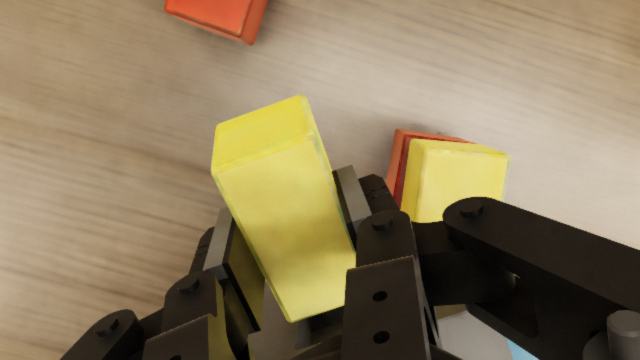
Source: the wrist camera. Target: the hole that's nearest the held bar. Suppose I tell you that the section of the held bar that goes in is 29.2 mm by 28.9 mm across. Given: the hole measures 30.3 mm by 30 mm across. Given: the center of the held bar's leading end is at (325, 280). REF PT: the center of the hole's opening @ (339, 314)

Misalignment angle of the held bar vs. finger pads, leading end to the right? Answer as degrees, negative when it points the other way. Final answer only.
0
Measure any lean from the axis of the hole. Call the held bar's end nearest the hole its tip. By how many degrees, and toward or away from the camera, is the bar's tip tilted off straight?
22 degrees, away from the camera.
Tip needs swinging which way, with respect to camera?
Toward the camera.
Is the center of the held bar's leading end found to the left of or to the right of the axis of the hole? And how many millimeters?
0.4 mm left
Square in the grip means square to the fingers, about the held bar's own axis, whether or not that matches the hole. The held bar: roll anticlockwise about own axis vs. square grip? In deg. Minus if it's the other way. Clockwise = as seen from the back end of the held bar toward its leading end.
1
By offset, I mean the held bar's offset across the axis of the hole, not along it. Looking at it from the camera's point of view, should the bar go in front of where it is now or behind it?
front
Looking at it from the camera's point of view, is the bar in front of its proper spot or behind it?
behind
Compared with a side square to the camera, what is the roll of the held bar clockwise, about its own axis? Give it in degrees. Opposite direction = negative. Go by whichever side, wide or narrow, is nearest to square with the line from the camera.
8
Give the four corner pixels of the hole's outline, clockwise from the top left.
(301, 308), (378, 282), (386, 320), (294, 351)
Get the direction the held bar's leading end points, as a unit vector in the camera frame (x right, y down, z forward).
[0.30, 0.80, 0.52]
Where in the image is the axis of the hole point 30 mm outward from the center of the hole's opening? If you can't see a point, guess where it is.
(308, 233)
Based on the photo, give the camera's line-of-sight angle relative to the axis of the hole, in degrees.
66
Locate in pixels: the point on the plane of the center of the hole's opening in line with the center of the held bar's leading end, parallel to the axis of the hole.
(336, 309)
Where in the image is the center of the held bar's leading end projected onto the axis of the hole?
(328, 284)
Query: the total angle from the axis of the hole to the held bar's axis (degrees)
22
